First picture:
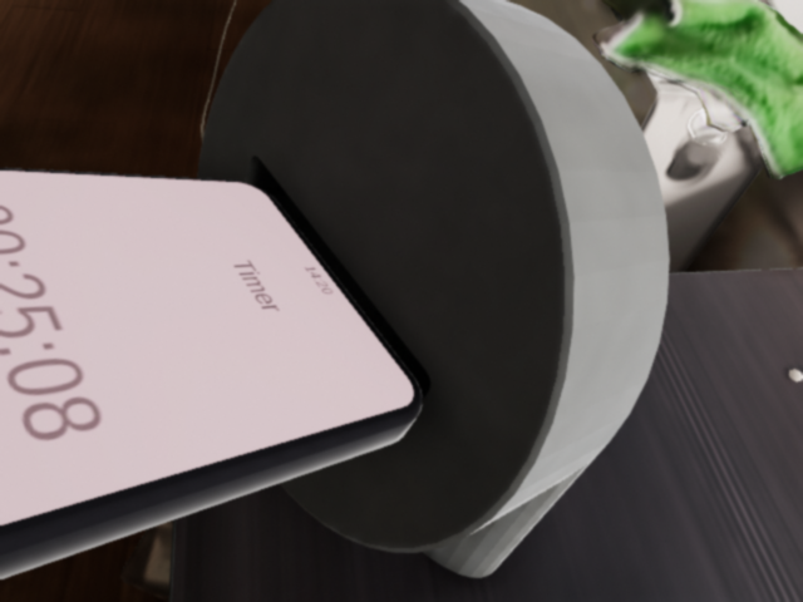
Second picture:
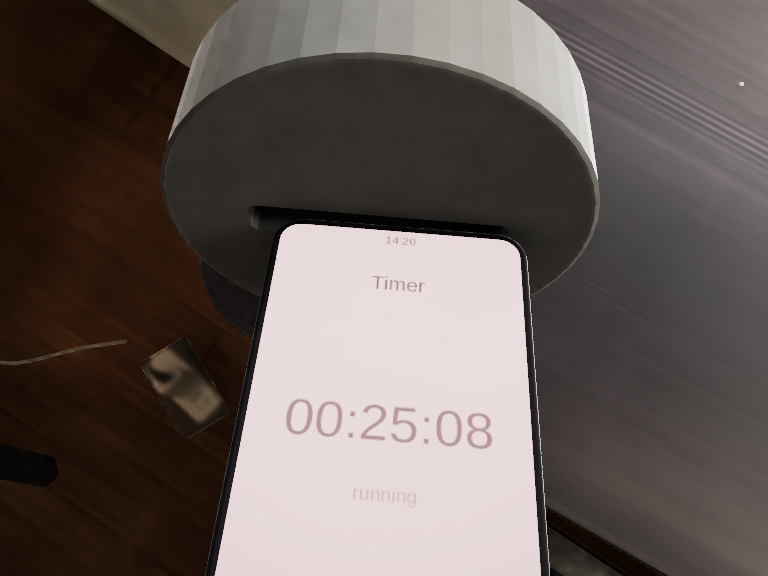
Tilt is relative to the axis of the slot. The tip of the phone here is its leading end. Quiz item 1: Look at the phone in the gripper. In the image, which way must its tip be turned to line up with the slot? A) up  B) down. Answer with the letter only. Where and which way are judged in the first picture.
A
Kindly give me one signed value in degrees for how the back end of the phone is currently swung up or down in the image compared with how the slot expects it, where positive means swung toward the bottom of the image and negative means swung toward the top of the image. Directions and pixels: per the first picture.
-2°
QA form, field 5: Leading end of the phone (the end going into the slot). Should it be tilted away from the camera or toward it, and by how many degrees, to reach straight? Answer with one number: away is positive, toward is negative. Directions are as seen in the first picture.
-2°
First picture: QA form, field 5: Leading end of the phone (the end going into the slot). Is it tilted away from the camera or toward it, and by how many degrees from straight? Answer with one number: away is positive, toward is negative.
2°
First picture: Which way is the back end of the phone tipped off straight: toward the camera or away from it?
The back end is tipped toward the camera.
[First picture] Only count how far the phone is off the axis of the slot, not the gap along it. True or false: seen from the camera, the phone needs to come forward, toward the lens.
False
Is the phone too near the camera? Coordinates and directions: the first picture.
Yes
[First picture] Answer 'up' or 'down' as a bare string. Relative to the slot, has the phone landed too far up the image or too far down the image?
down
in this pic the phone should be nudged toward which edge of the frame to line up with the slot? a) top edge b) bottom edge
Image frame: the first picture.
a
